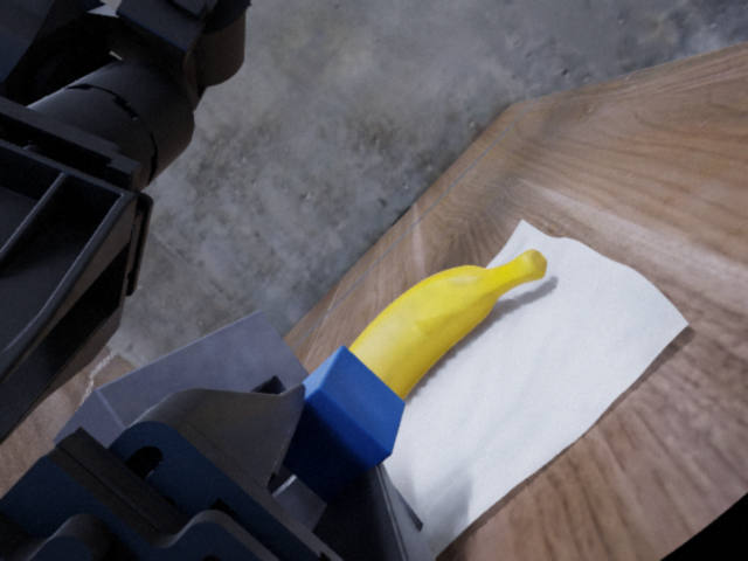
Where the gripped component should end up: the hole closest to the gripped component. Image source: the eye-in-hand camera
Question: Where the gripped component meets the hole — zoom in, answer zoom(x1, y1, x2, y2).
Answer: zoom(170, 241, 490, 561)
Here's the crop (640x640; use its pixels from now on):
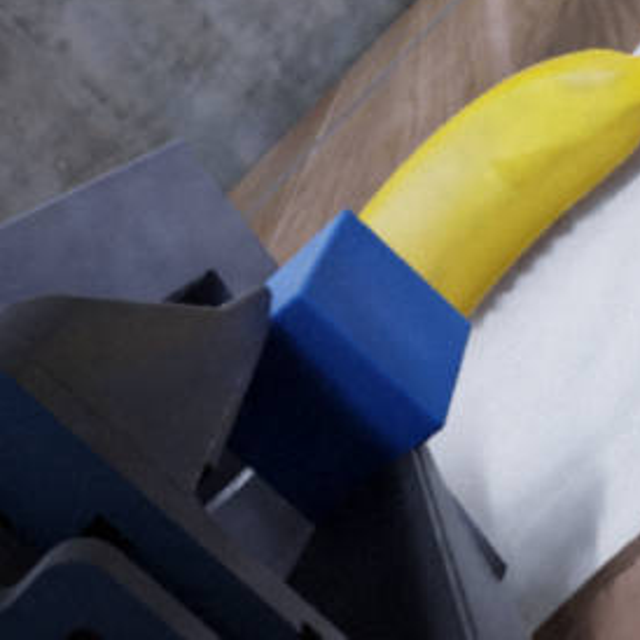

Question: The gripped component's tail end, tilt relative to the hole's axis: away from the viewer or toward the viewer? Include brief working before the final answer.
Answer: If it were straight, the gripped component would be seen about 43° from end-on
It's seen about 54° from end-on
Its tail end leans 54 - 43 = 11° away from the viewer, so its leading end points toward the viewer
=> away

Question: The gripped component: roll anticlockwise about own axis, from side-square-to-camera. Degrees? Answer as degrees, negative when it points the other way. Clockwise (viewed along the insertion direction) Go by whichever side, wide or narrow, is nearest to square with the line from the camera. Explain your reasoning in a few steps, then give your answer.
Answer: Across its leading end, its midline runs from [209, 353] to [339, 471]
Square to the camera, that would run from [218, 343] to [332, 483]
So it's rolled about 14° anticlockwise
=> 14

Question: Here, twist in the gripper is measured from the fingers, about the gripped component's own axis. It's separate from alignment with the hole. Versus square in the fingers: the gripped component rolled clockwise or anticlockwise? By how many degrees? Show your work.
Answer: Across its leading end, its midline runs from [209, 353] to [339, 471]
Square in the fingers, that would run from [209, 353] to [339, 471]
So it's rolled about 0°
=> 0°

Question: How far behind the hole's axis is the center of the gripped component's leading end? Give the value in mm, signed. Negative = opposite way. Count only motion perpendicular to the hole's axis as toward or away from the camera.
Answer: 1.5

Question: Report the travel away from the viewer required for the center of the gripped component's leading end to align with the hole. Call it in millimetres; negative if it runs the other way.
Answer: -1.5

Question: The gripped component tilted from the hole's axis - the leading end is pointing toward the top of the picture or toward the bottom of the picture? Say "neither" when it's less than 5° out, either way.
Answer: neither

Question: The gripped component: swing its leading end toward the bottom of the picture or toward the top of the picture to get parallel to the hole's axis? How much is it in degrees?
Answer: 3° up

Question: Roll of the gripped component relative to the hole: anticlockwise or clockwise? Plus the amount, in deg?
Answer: 14° anticlockwise

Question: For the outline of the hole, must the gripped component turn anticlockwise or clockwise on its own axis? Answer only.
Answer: clockwise
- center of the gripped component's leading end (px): [274, 412]
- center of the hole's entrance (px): [210, 382]
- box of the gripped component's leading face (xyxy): [175, 307, 360, 531]
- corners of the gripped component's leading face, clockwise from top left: [238, 307], [360, 419], [316, 531], [175, 405]
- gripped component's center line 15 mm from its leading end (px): [342, 353]
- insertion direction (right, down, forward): [-0.62, 0.57, 0.54]
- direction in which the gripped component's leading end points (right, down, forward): [-0.67, 0.65, 0.37]
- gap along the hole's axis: 5.5 mm
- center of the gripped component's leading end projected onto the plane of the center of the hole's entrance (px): [253, 428]
